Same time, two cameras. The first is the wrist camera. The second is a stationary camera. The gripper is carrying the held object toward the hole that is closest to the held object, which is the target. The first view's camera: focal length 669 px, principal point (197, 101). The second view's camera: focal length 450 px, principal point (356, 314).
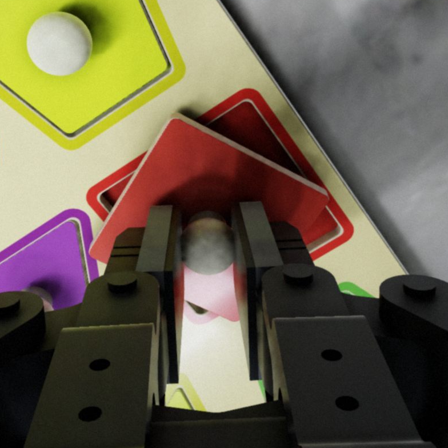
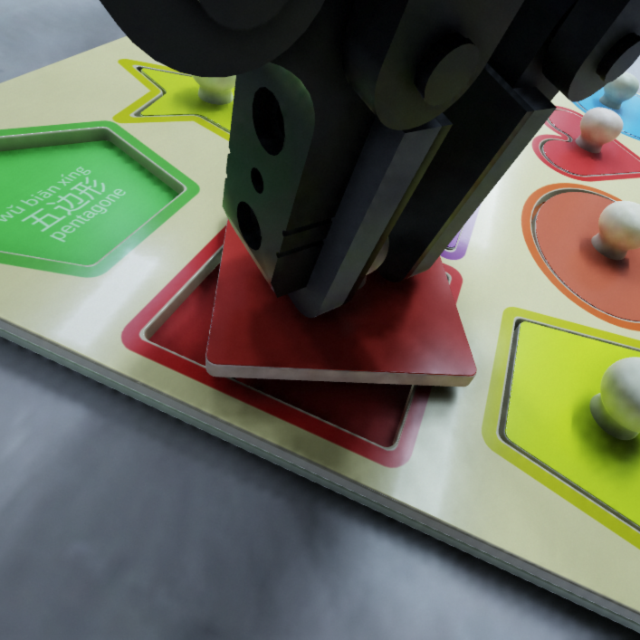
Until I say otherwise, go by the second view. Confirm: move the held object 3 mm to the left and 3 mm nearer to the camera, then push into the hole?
No. Tilt the held object's back end 2.2 degrees nearer to the camera, pivoting on its leading end. Turn it 25.2 degrees clockwise, as seen from its back end. Then make that move, and guide it straight in.
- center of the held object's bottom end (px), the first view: (206, 219)
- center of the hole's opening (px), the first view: (222, 214)
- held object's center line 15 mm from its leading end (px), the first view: (208, 257)
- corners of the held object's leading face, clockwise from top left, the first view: (173, 109), (329, 191), (236, 315), (87, 247)
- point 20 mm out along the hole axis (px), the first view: (228, 262)
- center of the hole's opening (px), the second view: (318, 300)
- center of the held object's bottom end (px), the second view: (338, 286)
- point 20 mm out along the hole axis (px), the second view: (339, 214)
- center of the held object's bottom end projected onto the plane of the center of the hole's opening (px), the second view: (336, 294)
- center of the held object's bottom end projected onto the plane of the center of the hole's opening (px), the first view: (206, 215)
